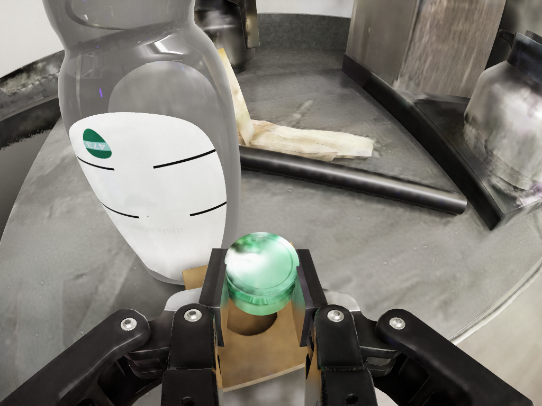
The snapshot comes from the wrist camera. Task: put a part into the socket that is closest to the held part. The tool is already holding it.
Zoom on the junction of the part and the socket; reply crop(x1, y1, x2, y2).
crop(190, 230, 320, 360)
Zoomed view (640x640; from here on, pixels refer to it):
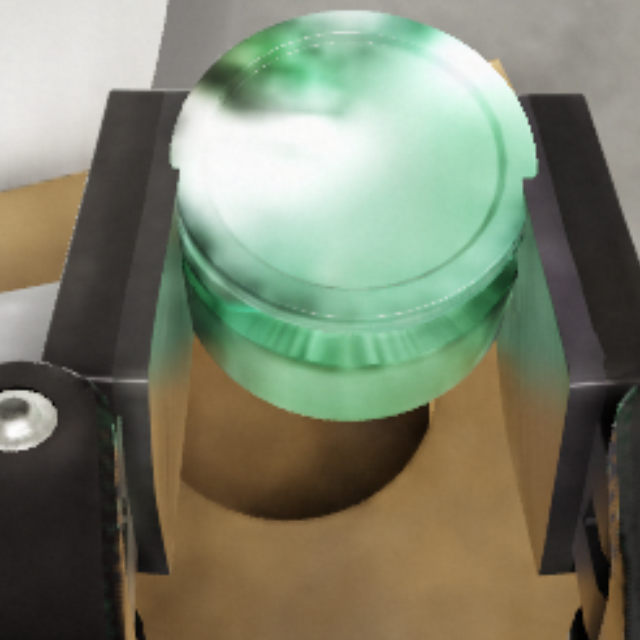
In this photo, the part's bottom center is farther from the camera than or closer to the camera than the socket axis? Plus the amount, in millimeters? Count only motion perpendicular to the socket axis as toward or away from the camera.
0 mm
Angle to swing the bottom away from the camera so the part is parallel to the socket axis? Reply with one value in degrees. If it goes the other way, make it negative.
3
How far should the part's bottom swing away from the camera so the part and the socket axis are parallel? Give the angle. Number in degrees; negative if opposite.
3
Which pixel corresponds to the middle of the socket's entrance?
[286, 378]
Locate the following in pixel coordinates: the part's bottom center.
[345, 267]
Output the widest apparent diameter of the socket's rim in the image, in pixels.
297
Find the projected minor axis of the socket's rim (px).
273
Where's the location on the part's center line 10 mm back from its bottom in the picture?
[348, 214]
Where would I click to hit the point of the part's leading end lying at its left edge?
[178, 271]
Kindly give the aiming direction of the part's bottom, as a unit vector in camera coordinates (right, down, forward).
[-0.05, 0.70, 0.71]
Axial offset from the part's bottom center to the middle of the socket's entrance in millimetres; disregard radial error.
29 mm
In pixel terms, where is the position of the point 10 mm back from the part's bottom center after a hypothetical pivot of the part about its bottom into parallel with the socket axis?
[346, 219]
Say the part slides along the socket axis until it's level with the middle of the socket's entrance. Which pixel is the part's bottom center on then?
[344, 372]
